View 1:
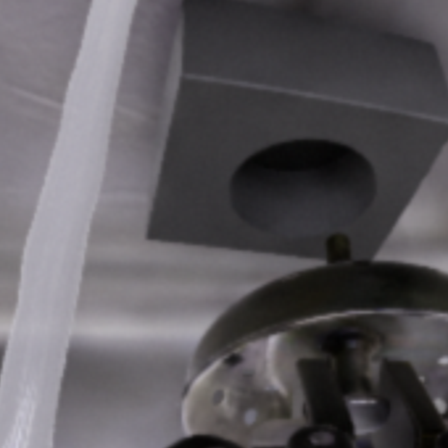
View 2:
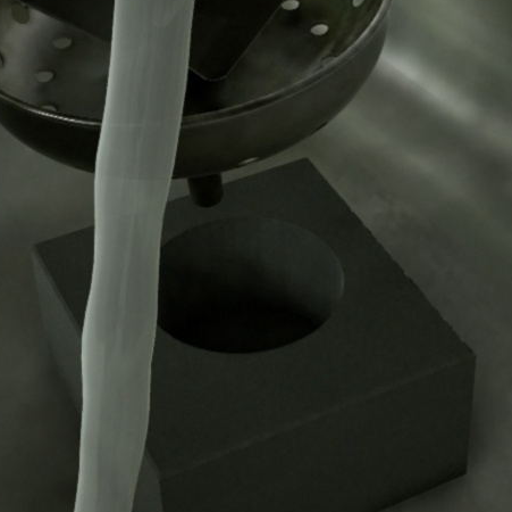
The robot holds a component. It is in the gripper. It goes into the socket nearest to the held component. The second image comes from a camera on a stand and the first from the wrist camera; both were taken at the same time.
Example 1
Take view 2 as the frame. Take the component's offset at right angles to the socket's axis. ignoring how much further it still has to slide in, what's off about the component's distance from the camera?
it's too far

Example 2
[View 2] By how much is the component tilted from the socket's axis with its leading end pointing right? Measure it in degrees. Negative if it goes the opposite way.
3.9

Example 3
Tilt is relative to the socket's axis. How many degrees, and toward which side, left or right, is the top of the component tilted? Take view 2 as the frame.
3.9 degrees, left

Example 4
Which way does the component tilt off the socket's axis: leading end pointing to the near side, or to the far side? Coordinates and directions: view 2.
Far side

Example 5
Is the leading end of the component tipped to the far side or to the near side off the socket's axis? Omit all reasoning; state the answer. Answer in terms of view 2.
Far side
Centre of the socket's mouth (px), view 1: [303, 191]
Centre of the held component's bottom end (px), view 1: [337, 239]
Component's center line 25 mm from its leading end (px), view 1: [347, 317]
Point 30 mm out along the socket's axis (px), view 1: [312, 282]
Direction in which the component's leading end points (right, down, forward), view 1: [0.01, -0.79, 0.61]
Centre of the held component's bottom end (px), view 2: [207, 199]
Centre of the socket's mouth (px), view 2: [242, 281]
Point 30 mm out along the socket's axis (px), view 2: [236, 164]
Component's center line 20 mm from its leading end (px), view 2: [195, 121]
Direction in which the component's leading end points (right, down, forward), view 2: [0.07, 0.74, 0.67]
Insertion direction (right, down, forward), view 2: [0.01, 0.78, 0.62]
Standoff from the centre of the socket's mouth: 18.2 mm
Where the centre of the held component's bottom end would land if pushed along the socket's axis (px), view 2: [213, 267]
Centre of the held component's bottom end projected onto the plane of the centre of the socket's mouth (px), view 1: [330, 186]
